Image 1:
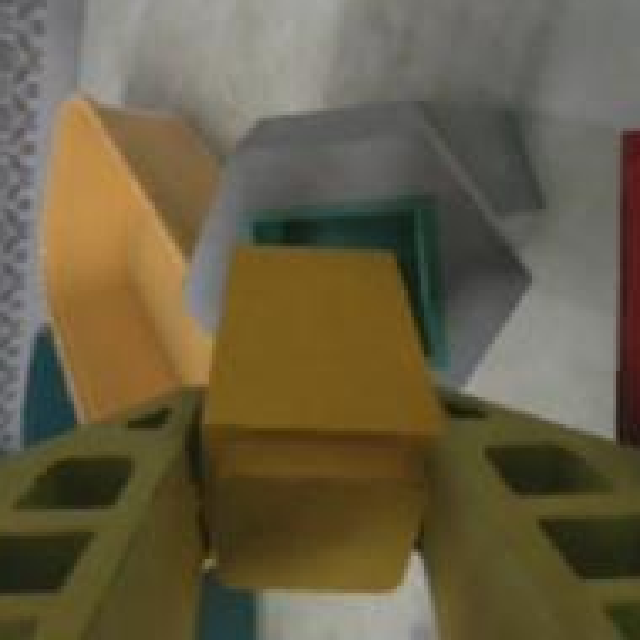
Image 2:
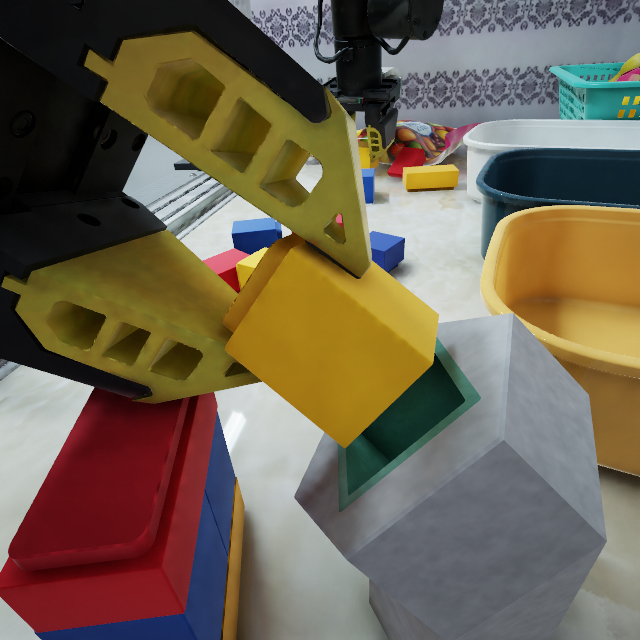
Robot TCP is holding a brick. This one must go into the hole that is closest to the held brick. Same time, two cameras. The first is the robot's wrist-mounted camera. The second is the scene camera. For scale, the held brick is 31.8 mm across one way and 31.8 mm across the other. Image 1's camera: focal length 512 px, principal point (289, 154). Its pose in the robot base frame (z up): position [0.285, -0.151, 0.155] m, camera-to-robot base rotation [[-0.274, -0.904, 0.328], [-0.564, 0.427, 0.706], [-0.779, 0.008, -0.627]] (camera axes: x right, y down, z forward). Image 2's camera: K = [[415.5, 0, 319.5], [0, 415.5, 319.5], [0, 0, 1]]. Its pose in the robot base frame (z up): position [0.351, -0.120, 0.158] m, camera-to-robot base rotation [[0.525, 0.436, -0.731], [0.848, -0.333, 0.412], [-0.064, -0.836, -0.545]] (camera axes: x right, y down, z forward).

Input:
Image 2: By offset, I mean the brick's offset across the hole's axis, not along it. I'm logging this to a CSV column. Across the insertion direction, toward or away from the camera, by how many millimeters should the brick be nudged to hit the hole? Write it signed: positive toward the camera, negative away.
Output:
-2
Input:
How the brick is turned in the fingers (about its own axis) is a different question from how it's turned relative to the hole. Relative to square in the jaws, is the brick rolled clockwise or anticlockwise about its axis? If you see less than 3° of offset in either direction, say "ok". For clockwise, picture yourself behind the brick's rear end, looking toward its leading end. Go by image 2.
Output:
Clockwise
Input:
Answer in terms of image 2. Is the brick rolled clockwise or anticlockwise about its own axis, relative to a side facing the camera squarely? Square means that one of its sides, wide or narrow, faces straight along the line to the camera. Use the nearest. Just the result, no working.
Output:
Clockwise
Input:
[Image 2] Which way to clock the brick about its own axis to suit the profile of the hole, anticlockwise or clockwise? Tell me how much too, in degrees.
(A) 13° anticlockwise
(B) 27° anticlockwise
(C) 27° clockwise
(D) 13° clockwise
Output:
A
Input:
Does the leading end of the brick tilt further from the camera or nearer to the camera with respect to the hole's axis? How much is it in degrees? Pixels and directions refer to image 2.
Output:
12° nearer
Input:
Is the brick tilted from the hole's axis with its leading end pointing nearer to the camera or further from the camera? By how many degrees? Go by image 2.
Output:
12° nearer
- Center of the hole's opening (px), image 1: (343, 291)
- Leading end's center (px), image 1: (306, 309)
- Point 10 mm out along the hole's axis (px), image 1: (340, 318)
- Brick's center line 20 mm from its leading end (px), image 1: (310, 391)
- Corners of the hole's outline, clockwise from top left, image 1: (250, 223), (420, 209), (433, 357), (276, 361)
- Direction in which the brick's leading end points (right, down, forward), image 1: [0.00, -0.45, 0.89]
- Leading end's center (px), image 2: (395, 377)
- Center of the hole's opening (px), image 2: (393, 411)
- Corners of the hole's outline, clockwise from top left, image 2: (344, 418), (429, 344), (466, 400), (348, 496)
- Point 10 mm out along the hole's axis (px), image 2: (367, 387)
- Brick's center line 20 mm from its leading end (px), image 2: (335, 328)
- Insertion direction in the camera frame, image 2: [0.71, 0.68, 0.18]
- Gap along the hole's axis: 7 mm
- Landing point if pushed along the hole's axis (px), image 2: (414, 395)
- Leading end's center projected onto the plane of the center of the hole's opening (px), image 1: (310, 289)
